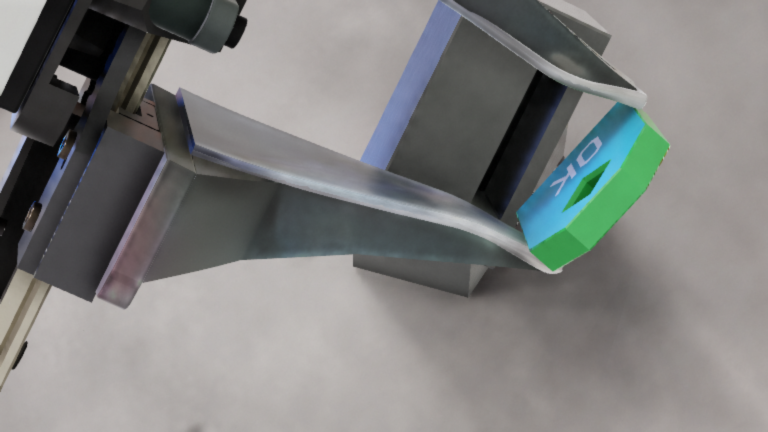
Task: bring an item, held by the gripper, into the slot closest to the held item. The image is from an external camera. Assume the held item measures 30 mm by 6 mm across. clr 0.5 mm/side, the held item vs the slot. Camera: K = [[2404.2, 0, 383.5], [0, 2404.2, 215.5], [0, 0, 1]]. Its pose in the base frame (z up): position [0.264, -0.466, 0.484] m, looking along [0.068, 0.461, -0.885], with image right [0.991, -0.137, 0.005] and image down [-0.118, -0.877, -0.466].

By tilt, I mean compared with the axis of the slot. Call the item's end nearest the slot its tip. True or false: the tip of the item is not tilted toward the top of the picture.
True

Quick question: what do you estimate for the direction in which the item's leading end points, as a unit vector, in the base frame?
[0.07, 0.64, -0.77]

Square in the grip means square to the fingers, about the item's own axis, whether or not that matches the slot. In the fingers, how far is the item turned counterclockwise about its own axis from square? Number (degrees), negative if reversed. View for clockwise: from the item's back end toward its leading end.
-15.4

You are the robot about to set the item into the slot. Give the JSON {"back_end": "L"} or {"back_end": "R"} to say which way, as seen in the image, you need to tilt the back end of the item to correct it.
{"back_end": "R"}

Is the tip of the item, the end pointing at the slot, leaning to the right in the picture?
Yes

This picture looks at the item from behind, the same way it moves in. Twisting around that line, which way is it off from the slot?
Clockwise.

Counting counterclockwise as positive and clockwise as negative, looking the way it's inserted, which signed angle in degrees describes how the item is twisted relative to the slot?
-15.9°

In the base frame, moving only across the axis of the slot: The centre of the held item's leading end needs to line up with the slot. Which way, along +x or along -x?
-x

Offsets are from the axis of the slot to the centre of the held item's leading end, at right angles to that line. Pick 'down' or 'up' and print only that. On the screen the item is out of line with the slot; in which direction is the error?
up

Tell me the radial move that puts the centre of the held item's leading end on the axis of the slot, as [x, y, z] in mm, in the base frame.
[-7.5, -1.1, -1.0]

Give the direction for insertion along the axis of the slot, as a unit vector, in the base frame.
[0.00, 0.67, -0.74]
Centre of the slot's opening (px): (519, 143)
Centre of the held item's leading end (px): (581, 163)
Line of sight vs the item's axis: 12.6°
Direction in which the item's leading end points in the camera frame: [-0.02, -0.21, 0.98]
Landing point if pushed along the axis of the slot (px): (556, 132)
